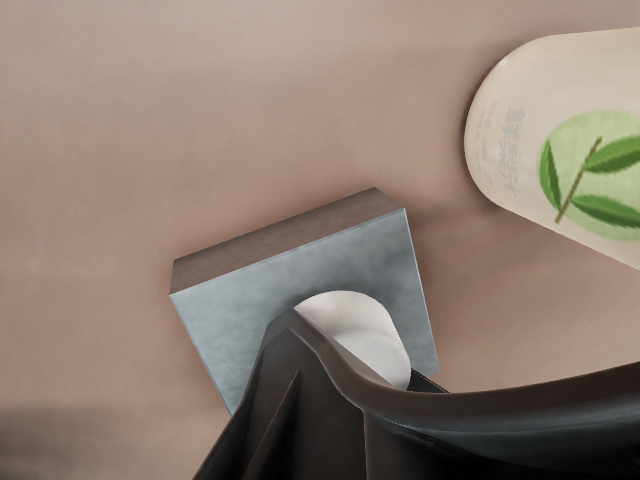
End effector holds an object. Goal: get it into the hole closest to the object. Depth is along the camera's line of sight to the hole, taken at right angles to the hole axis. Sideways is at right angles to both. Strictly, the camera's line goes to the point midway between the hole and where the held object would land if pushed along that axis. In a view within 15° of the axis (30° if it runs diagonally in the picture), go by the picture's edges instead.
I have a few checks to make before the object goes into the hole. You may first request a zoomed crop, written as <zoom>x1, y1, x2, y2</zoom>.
<zoom>230, 170, 490, 430</zoom>
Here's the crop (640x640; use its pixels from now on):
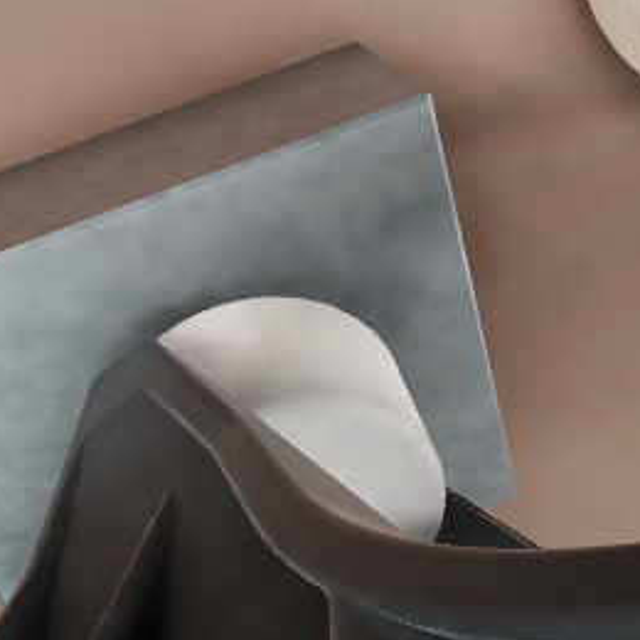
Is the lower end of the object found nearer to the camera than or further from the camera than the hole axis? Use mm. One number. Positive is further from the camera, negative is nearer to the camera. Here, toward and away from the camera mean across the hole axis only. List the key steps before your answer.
Leading end at (256, 419), hole at (270, 430)
Gap along the axis ≈ 8.6 mm
Pushed straight in, it lands at (239, 385)
Its miss has a component of 54.8 px nearer to the camera
Scale that way ≈ 5.83 px/mm
Offset = 54.8 / 5.83 = 9.4 mm
=> -9.4
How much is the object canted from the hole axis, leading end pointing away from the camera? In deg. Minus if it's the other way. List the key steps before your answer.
If it were straight, the object would be seen about 37° from end-on
It's seen about 42° from end-on
Its rear end leans 42 - 37 = 5° further from the camera, so its leading end points nearer to the camera
=> -5
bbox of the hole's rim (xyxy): [128, 301, 405, 550]
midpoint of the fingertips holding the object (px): (251, 417)
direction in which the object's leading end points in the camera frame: [-0.16, -0.46, 0.87]
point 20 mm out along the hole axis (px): (316, 520)
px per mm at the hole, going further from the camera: 5.7
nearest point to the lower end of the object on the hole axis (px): (288, 466)
